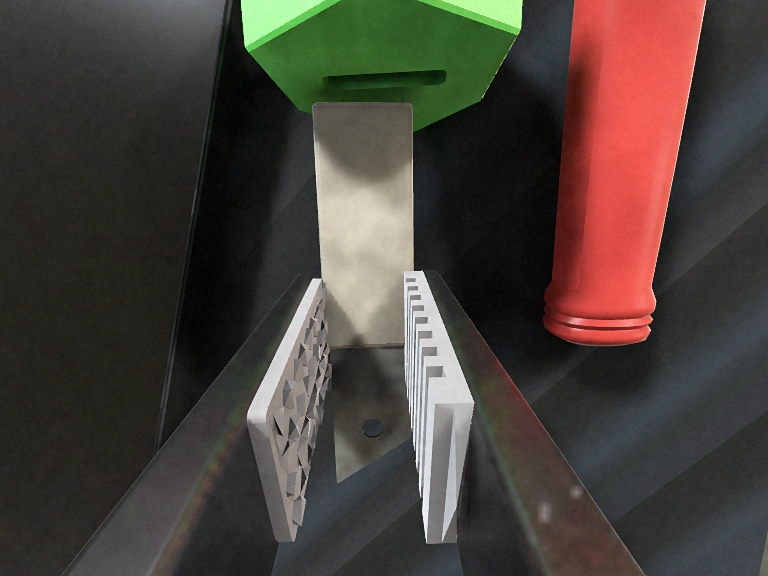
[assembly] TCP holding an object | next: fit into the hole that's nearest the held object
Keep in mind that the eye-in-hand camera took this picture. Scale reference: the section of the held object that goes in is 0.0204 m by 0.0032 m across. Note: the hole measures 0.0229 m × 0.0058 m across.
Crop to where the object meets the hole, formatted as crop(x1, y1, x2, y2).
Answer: crop(200, 20, 620, 440)
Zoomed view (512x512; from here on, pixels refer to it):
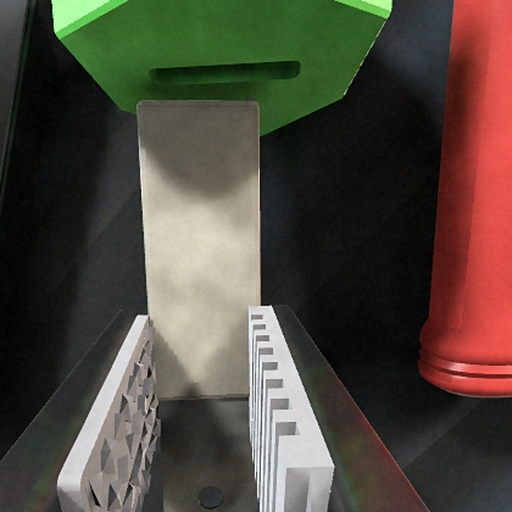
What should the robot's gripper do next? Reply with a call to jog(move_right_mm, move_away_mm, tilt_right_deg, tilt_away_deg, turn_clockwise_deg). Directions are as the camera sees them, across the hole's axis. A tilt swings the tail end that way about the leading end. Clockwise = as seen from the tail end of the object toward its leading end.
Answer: jog(3.9, -3.0, 1, 0, -8)
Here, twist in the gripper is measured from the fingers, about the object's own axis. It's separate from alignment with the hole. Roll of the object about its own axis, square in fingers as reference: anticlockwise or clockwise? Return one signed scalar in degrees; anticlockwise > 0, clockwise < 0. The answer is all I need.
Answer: -3
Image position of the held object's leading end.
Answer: (200, 93)
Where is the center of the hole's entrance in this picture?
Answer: (224, 73)
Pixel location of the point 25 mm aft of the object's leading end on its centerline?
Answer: (201, 251)
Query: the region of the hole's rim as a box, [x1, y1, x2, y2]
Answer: [145, 60, 302, 86]
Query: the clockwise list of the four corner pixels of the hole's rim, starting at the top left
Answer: (145, 68), (302, 60), (298, 78), (155, 86)
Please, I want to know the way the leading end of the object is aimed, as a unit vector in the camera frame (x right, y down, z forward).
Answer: [0.00, -0.99, -0.17]
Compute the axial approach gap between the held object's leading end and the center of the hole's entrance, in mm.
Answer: 1.6
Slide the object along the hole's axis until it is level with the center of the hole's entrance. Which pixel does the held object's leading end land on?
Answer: (199, 83)
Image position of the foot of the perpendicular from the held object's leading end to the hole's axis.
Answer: (224, 85)
